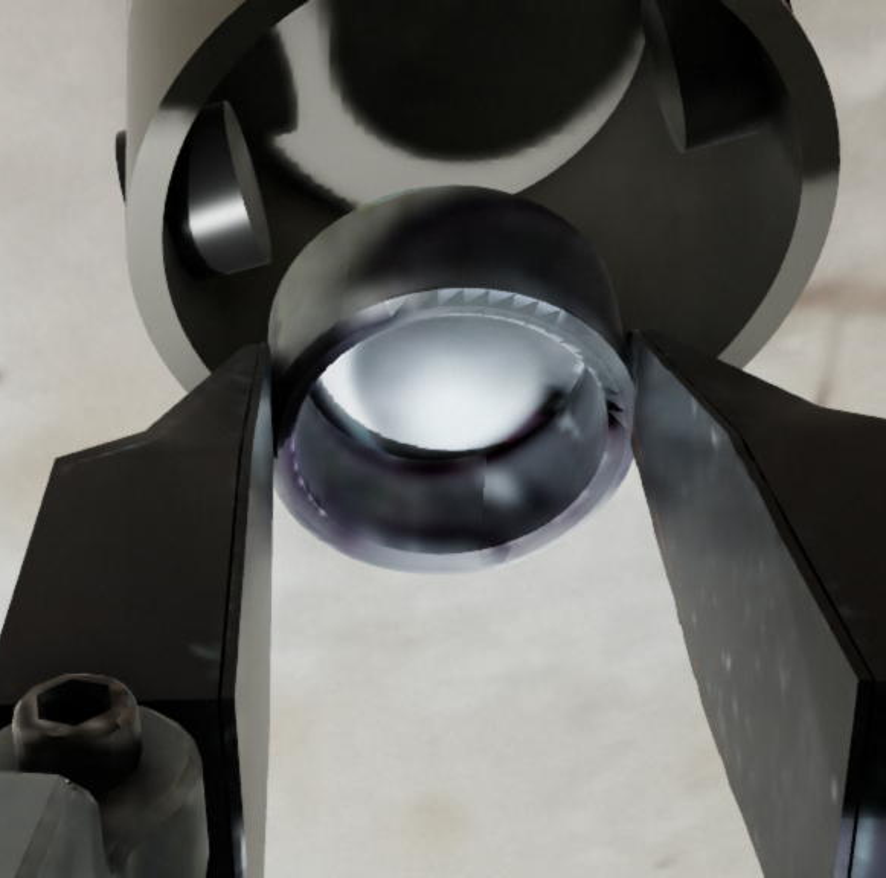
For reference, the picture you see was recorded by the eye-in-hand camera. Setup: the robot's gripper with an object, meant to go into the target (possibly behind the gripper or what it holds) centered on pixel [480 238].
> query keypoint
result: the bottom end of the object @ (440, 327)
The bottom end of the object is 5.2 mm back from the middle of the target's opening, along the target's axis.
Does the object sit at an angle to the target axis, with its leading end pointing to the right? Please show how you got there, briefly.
Leading end at (440, 327)
10 mm back along its center line: (449, 400)
If it were straight, that would be at (457, 403)
The difference has a component of 6.8 px to the left
At about 12.34 px/mm, that's 6.8 / 12.34 = 0.6 mm
Its rear end leans asin(0.6 / 10) = 3° that way, so its leading end points to the right
=> yes
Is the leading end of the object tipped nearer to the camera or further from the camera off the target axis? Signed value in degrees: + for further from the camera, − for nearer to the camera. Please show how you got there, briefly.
If it were straight, the object would be seen about 40° from end-on
It's seen about 37° from end-on
Its rear end leans 40 - 37 = 3° nearer to the camera, so its leading end points further from the camera
=> 3
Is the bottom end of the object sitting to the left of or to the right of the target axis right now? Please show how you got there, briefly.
Leading end at (440, 327), target at (480, 238)
Gap along the axis ≈ 5.2 mm
Pushed straight in, it lands at (432, 290)
Its miss has a component of 59.6 px to the left
Scale that way ≈ 11.56 px/mm
Offset = 59.6 / 11.56 = 5.2 mm
=> left
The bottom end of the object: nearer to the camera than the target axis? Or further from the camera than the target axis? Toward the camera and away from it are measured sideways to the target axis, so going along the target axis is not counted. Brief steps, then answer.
Leading end at (440, 327), target at (480, 238)
Gap along the axis ≈ 5.2 mm
Pushed straight in, it lands at (432, 290)
Its miss has a component of 38.9 px further from the camera
Scale that way ≈ 9.08 px/mm
Offset = 38.9 / 9.08 = 4.3 mm
=> further
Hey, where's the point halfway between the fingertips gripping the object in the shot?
(446, 370)
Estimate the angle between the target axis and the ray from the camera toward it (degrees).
37
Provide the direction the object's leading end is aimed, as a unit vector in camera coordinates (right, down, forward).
[0.01, -0.65, 0.76]
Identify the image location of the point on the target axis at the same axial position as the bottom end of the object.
(490, 274)
